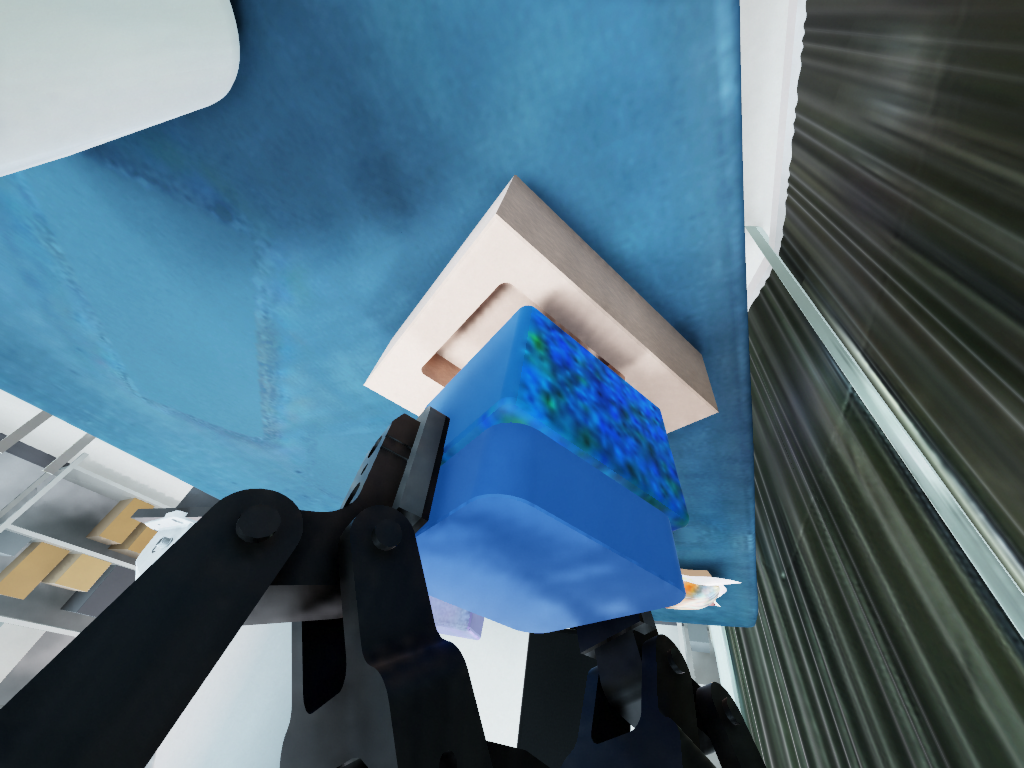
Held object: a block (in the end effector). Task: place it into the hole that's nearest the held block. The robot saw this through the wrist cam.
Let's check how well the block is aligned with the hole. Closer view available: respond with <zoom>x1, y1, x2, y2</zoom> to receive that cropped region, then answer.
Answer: <zoom>250, 110, 840, 700</zoom>
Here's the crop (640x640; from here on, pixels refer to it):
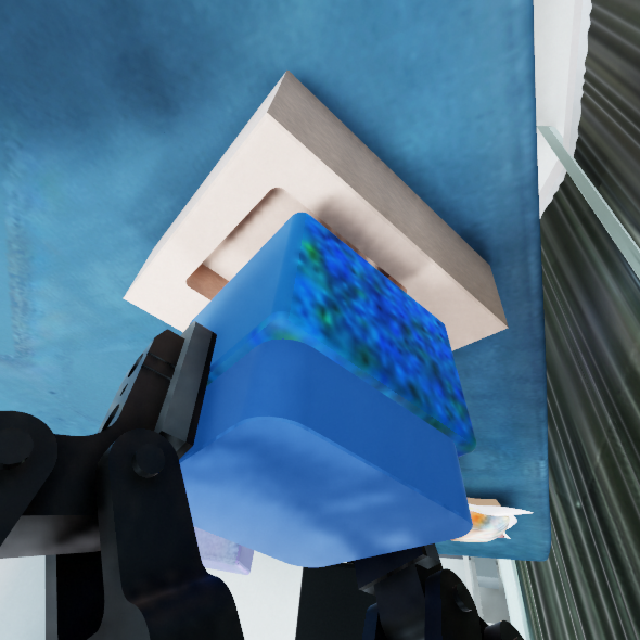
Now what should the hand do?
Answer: Swing the block's rear end 6° away from the viewer, pivoting on its leading end. Move the block 10 mm to the left and 6 mm away from the viewer. Then push it straight in.
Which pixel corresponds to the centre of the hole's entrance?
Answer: (290, 287)
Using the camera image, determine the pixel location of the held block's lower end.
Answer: (311, 326)
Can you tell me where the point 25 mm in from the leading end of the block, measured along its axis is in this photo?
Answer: (305, 385)
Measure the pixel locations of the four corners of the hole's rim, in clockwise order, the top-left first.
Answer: (276, 183), (411, 292), (299, 355), (182, 283)
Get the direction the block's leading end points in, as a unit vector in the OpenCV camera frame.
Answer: [0.12, -0.65, 0.75]
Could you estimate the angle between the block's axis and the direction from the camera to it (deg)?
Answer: 45°
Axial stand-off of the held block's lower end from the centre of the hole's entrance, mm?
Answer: 23 mm
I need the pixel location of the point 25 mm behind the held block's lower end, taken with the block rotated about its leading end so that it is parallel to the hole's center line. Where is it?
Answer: (301, 390)
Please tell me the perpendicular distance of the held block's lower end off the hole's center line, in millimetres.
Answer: 12 mm
